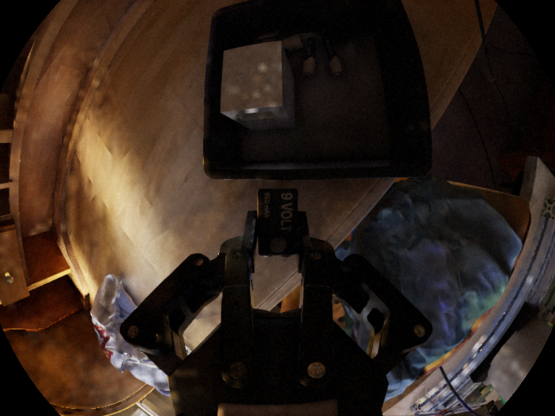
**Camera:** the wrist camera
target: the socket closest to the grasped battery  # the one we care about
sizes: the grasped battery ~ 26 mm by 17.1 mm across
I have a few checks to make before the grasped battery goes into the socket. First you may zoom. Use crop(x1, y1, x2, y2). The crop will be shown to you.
crop(200, 50, 410, 260)
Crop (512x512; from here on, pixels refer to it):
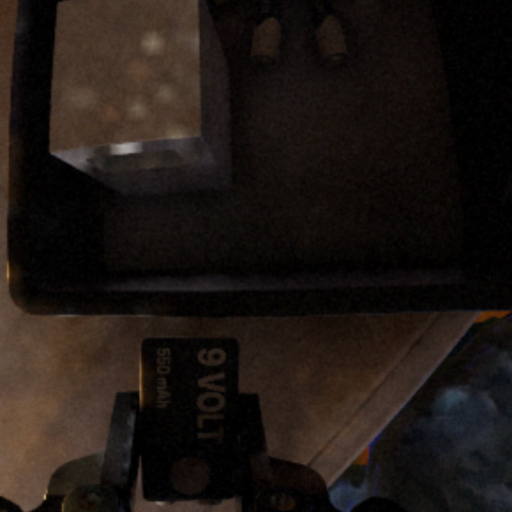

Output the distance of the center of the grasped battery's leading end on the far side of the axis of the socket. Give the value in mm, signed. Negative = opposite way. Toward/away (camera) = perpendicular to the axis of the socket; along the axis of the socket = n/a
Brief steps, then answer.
Leading end at [188, 336], socket at [137, 161]
Gap along the axis ≈ 52.5 mm
Pushed straight in, it lands at [185, 150]
Its miss has a component of 10.7 px nearer to the camera
Scale that way ≈ 0.96 px/mm
Offset = 10.7 / 0.96 = 11.1 mm
So: -11.1

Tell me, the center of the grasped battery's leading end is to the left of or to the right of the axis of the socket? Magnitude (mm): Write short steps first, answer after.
Leading end at [188, 336], socket at [137, 161]
Gap along the axis ≈ 52.5 mm
Pushed straight in, it lands at [185, 150]
Its miss has a component of 48.9 px to the right
Scale that way ≈ 3.49 px/mm
Offset = 48.9 / 3.49 = 14.0 mm
So: 14.0 mm right

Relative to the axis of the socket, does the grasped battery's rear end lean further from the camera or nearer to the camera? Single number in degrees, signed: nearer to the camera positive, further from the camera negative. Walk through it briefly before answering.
Leading end at [188, 336]
30 mm back along its center line: [187, 442]
If it were straight, that would be at [189, 442]
The difference has a component of 0.4 px nearer to the camera
At about 0.98 px/mm, that's 0.4 / 0.98 = 0.4 mm
Its rear end leans asin(0.4 / 30) = 1° that way, so its leading end points further from the camera
So: 1

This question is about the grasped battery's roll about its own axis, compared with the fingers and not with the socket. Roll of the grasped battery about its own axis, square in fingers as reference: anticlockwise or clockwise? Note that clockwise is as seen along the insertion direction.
clockwise

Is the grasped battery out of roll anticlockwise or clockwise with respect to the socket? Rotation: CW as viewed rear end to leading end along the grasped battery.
clockwise

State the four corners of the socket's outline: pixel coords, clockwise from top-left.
[83, 158], [174, 149], [187, 165], [105, 172]

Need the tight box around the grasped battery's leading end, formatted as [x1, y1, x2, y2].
[140, 335, 240, 338]

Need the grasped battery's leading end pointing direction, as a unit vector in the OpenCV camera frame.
[0.01, -0.99, -0.15]

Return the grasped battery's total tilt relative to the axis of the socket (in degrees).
1
